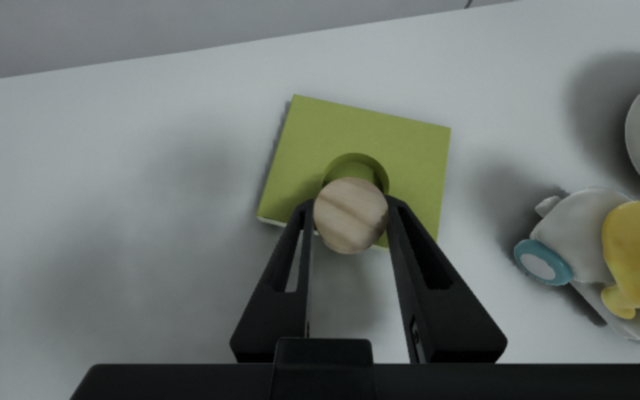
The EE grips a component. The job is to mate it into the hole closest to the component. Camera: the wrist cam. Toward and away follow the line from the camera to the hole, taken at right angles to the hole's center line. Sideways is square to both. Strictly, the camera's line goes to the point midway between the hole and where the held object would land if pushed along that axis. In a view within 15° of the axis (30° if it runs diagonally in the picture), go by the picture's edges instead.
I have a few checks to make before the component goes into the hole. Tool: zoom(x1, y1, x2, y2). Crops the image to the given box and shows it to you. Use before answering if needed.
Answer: zoom(190, 70, 460, 340)
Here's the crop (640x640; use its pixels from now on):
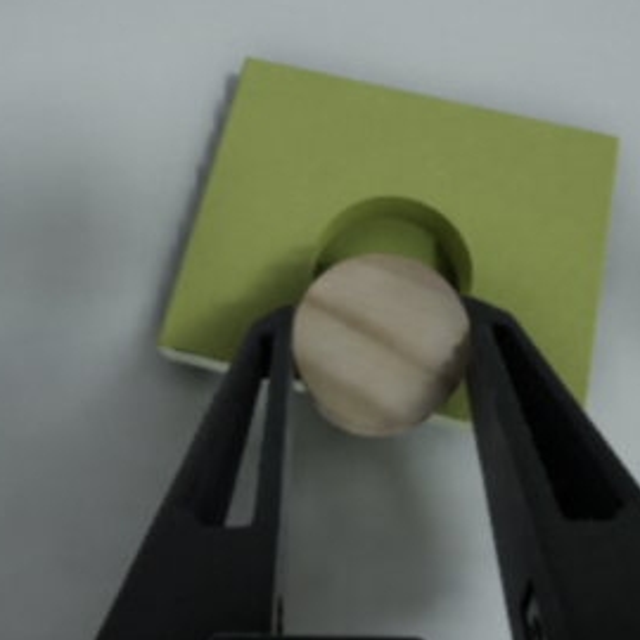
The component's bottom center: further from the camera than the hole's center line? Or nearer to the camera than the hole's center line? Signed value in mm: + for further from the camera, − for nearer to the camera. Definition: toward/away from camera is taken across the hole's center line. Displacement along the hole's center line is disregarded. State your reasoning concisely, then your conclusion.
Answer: Bottom at [374, 360], hole at [392, 269]
Gap along the axis ≈ 6.7 mm
Pushed straight in, it lands at [371, 365]
Its miss has a component of 95.4 px nearer to the camera
Scale that way ≈ 4.34 px/mm
Offset = 95.4 / 4.34 = 22.0 mm
=> -22.0
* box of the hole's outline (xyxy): [312, 196, 472, 348]
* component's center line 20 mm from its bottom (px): [380, 338]
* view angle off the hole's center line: 20°
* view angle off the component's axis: 11°
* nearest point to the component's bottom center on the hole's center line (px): [396, 259]
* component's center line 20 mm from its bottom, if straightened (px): [387, 339]
